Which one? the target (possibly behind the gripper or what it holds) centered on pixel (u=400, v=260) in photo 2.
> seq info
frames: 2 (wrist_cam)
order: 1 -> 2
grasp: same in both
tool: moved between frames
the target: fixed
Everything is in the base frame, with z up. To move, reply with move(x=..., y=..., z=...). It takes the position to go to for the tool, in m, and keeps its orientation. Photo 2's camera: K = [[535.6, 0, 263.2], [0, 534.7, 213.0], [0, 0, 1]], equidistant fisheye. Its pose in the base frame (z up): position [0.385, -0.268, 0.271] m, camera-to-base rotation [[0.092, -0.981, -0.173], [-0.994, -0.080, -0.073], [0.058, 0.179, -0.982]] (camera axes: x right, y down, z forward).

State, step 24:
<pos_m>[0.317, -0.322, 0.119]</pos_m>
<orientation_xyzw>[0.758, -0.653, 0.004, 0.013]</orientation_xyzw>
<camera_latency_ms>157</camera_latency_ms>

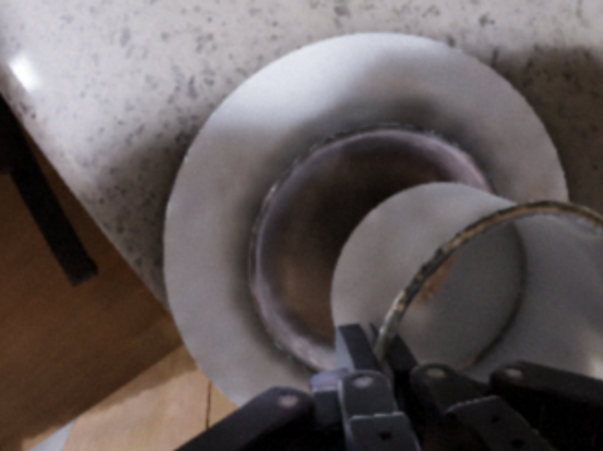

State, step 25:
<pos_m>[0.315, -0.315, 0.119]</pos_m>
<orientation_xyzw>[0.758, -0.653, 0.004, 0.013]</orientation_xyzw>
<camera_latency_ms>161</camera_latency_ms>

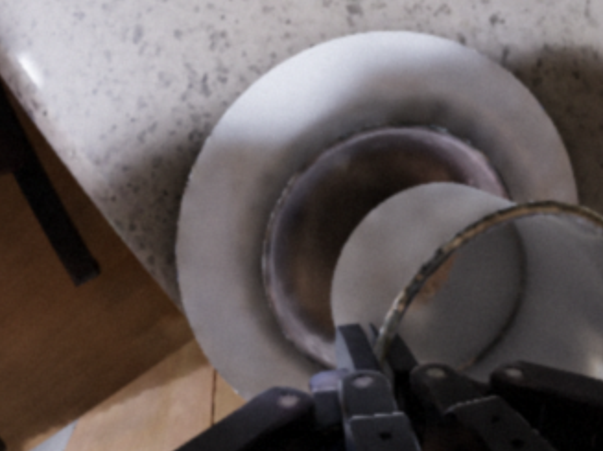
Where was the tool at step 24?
[0.317, -0.322, 0.119]
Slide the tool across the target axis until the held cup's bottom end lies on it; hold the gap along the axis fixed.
move(x=0.318, y=-0.309, z=0.119)
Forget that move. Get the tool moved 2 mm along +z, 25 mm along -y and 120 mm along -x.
move(x=0.195, y=-0.340, z=0.121)
